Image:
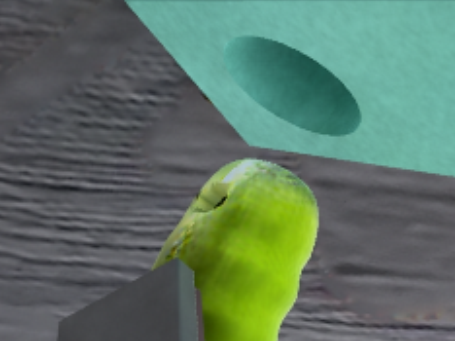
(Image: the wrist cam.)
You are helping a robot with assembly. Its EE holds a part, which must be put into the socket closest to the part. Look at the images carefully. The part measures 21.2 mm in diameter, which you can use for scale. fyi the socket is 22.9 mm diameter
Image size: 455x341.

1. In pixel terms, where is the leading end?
[278, 175]

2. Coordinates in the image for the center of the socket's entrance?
[290, 87]

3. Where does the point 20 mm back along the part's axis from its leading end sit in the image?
[218, 294]

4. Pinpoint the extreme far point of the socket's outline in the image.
[274, 114]

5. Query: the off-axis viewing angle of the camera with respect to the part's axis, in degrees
70°

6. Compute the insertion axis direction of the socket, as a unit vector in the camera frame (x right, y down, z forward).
[0.54, -0.81, 0.25]

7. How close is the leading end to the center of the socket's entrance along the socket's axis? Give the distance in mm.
11.6 mm

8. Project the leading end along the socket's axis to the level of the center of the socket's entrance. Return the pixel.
[316, 113]

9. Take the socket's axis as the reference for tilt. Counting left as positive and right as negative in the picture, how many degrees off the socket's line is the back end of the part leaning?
-5°

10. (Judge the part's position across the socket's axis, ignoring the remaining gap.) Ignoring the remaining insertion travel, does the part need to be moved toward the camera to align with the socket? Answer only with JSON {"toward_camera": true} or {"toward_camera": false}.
{"toward_camera": true}

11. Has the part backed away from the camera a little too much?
Yes
